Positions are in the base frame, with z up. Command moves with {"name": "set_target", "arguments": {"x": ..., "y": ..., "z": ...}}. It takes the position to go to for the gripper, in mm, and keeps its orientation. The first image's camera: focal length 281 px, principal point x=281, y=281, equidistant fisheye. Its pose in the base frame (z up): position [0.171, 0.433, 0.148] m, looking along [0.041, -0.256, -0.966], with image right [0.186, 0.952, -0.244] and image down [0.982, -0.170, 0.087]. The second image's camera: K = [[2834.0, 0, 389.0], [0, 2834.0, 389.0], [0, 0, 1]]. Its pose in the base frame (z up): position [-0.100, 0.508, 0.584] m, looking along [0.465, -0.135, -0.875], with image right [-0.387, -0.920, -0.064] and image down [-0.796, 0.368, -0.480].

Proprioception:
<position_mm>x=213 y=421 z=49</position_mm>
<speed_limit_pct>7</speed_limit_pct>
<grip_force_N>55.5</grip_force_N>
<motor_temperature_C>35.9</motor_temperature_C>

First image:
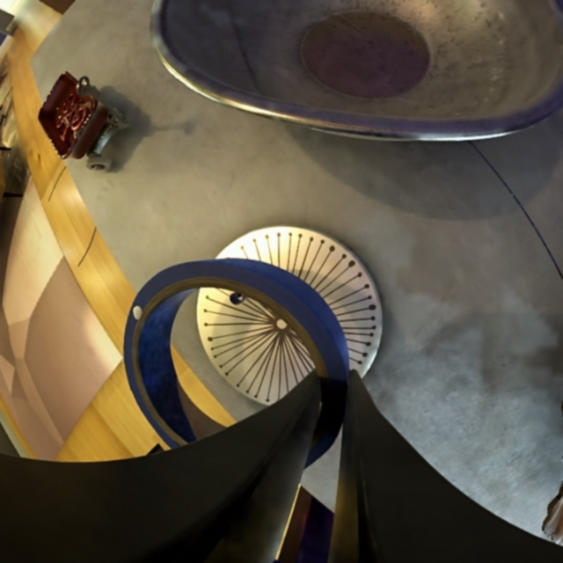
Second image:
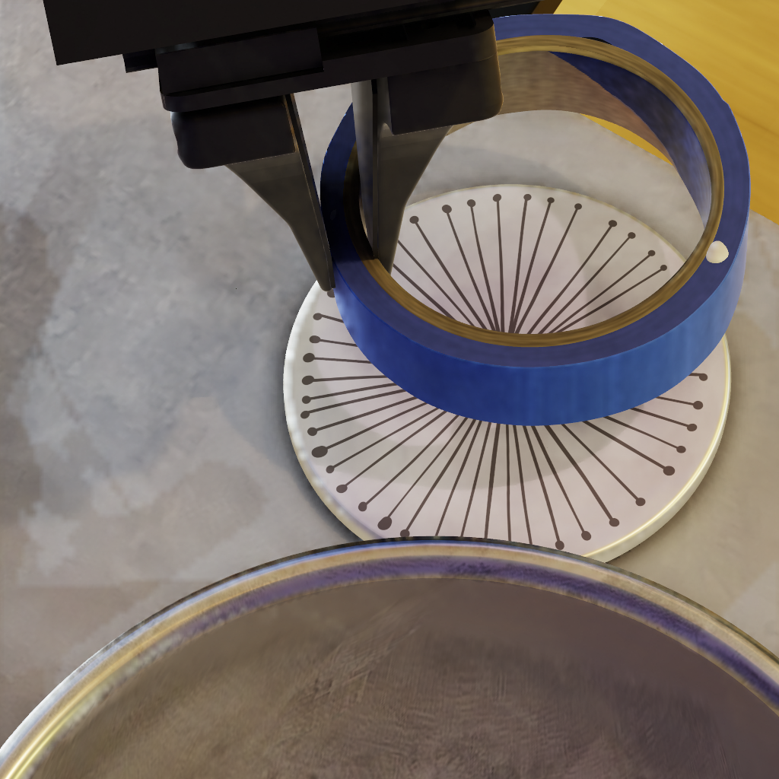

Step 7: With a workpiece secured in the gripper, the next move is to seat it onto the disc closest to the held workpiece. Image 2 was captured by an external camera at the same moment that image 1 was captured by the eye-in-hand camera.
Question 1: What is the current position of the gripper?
x=213 y=421 z=49

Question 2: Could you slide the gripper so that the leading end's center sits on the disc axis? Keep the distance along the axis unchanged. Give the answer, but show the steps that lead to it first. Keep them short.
Now at x=213 y=421 z=49
Move by x=-10 y=13 z=0
x: 213 - 10 = 203
y: 421 + 13 = 434
z: 49 + 0 = 49
=> {"name": "set_target", "arguments": {"x": 203, "y": 434, "z": 49}}

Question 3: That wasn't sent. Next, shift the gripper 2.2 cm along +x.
{"name": "set_target", "arguments": {"x": 235, "y": 421, "z": 49}}
